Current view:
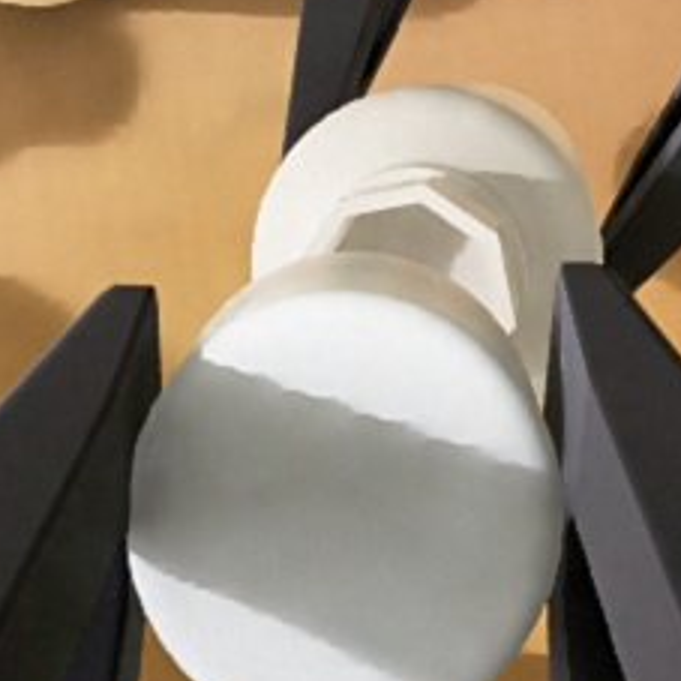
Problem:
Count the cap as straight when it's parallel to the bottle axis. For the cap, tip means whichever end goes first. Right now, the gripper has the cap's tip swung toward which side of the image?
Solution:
Left
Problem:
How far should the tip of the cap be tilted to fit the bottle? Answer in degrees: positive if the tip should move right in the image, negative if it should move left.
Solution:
+5°
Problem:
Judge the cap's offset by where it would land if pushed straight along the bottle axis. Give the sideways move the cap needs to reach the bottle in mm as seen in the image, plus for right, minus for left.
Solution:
+0.6 mm
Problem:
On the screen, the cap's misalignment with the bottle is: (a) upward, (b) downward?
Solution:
(b) downward
